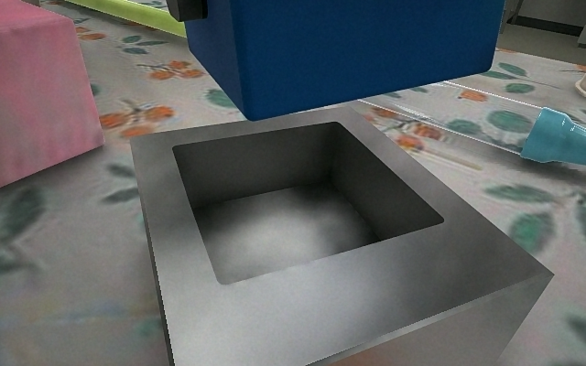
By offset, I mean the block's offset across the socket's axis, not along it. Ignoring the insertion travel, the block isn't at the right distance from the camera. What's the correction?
Bring it closer to the camera.

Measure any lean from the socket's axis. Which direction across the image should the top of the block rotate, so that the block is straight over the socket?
Right

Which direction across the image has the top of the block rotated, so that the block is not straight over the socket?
Left

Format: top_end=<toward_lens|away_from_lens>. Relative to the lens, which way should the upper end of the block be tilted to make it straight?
top_end=toward_lens

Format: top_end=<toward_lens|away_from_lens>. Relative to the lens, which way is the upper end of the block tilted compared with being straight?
top_end=away_from_lens

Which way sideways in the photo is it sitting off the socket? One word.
right
